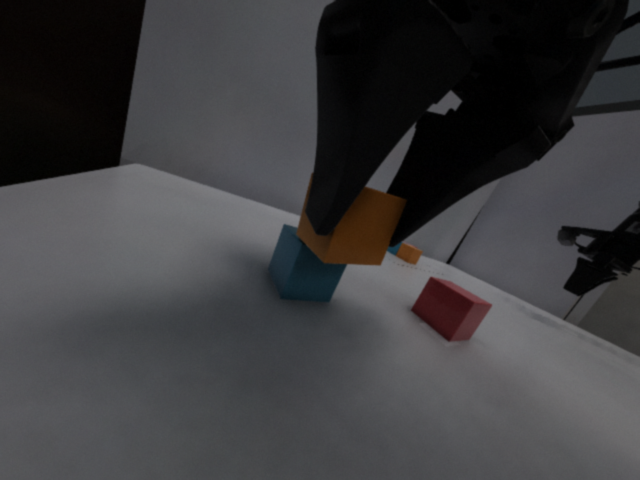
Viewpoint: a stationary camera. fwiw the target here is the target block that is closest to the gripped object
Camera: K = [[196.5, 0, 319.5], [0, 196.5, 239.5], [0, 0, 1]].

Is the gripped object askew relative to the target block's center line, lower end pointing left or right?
right

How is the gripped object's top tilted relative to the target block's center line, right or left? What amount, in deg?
6° left

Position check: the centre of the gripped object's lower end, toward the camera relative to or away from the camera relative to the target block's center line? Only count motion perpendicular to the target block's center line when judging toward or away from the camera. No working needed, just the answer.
toward

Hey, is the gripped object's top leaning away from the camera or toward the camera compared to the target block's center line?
toward

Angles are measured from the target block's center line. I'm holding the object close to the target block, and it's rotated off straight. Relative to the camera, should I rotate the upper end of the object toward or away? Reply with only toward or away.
away

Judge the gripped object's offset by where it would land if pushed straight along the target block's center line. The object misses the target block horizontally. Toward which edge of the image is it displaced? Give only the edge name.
right
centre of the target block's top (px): (316, 238)
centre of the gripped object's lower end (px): (336, 249)
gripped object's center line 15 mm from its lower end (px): (343, 226)
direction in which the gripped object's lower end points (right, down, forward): [-0.27, 0.92, 0.28]
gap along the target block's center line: 3.6 mm
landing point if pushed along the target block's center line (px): (333, 254)
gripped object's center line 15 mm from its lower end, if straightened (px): (345, 227)
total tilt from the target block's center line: 8°
